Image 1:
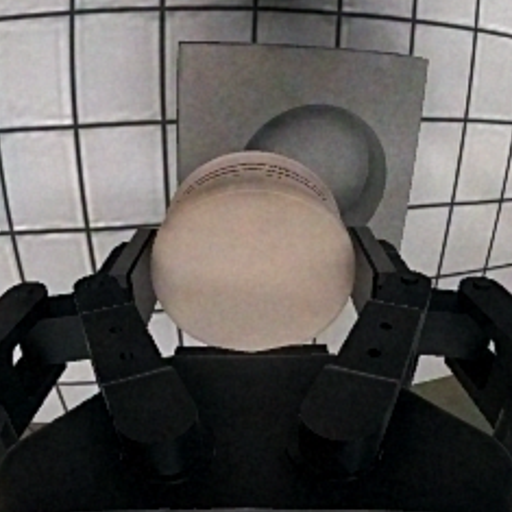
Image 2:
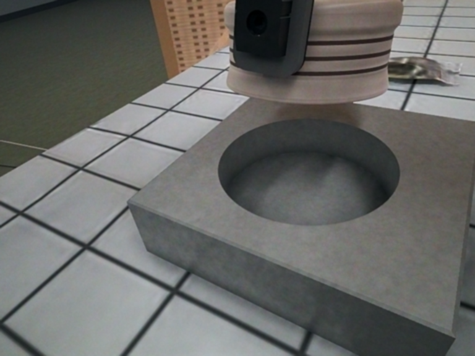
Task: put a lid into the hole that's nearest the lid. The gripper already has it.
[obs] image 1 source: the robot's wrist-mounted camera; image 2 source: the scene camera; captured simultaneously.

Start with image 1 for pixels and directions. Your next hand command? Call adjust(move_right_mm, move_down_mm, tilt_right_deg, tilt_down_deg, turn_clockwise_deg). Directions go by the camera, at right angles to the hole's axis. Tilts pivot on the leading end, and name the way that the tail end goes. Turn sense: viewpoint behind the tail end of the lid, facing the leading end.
adjust(28.9, -10.3, 11, 0, 0)

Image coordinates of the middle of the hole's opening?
(313, 184)

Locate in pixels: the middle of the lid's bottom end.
(253, 235)

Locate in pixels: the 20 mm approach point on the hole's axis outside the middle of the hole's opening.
(330, 203)

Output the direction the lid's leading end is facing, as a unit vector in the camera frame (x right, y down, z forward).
[-0.08, -0.36, 0.93]

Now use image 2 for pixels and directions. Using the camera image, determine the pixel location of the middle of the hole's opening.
(304, 161)

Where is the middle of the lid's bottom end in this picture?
(304, 83)

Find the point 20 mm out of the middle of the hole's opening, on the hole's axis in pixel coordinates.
(305, 114)

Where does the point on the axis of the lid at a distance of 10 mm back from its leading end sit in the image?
(306, 58)

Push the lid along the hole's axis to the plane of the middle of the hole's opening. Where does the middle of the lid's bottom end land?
(303, 121)

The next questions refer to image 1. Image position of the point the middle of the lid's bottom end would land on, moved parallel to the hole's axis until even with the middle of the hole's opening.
(244, 215)

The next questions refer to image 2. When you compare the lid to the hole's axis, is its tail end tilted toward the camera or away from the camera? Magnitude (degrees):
10.8 deg away

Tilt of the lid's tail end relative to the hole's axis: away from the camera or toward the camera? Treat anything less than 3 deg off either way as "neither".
away
